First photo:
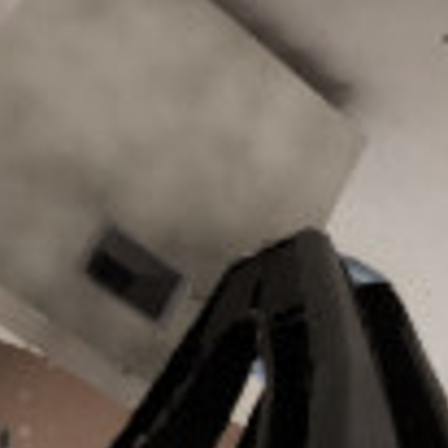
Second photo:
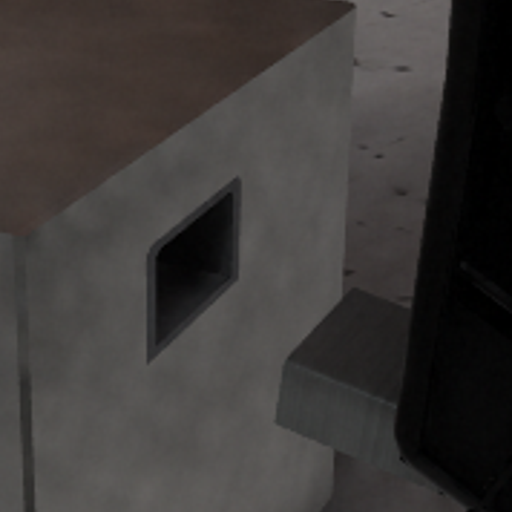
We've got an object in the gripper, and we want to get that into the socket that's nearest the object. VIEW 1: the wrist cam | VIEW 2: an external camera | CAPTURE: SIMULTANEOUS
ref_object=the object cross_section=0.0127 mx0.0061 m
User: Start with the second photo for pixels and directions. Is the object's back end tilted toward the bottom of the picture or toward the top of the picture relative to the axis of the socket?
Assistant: Down
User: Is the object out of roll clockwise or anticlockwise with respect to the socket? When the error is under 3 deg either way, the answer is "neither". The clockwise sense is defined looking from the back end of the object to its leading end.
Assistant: Anticlockwise
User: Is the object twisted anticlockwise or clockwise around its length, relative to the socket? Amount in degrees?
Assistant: Anticlockwise, 6 deg
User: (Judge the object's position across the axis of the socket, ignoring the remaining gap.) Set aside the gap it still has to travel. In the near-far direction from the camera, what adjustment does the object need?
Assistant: Move it farther from the camera.
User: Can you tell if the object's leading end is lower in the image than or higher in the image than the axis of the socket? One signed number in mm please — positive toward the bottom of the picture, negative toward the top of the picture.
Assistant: +4.9
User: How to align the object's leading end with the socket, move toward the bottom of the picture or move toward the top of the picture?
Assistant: Up
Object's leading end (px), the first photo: (225,299)
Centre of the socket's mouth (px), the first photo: (133,274)
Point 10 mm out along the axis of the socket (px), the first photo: (165,275)
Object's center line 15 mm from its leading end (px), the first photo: (296,292)
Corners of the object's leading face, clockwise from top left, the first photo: (200,261), (261,298), (250,335), (187,299)
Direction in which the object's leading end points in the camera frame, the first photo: [-0.64, 0.20, 0.74]
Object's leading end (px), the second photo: (315,351)
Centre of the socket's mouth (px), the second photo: (196,265)
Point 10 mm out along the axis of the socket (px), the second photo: (304,287)
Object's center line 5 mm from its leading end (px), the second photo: (372,375)
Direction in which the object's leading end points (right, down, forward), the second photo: [-0.89, -0.34, 0.30]
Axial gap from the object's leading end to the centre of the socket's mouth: 14.4 mm
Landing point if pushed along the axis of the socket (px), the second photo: (151,316)
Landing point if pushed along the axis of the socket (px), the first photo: (177,296)
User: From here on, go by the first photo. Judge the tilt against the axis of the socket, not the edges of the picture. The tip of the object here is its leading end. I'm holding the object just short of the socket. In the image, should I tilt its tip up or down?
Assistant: Up
